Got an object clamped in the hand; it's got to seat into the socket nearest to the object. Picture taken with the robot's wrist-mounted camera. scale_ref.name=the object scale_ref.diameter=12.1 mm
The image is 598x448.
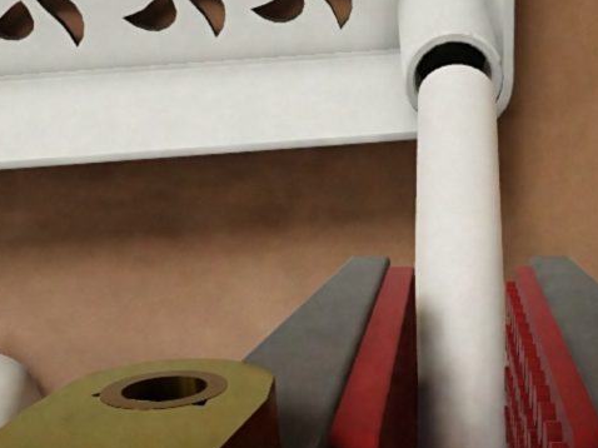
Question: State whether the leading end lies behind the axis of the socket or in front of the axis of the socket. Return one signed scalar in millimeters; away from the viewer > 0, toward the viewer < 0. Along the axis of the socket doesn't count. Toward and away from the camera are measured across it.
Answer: 1

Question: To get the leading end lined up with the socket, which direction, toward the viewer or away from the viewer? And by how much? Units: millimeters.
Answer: toward, 1 mm

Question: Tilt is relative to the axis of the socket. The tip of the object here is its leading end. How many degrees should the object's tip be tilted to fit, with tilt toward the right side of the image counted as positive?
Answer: -6°

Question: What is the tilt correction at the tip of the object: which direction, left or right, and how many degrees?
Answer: Left, 6°

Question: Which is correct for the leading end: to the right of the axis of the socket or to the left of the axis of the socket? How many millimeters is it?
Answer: 0 mm

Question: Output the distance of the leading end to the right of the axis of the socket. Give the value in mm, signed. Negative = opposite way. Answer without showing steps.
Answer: 0

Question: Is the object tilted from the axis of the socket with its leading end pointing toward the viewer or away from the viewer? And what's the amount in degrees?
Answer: toward, 11°

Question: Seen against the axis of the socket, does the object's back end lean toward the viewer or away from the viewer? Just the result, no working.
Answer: away

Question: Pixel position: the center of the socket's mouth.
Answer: (453, 81)

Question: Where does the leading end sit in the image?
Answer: (457, 96)

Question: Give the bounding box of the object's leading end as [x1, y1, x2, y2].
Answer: [418, 63, 495, 126]

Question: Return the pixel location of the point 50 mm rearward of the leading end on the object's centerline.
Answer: (460, 359)

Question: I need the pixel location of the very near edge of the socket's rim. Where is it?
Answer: (447, 43)

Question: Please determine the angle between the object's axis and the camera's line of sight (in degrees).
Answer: 40°

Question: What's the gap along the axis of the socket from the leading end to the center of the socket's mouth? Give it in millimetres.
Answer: 4 mm

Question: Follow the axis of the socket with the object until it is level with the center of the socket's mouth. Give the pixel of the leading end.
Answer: (455, 83)

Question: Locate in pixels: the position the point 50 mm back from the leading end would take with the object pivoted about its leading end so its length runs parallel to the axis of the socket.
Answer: (491, 307)
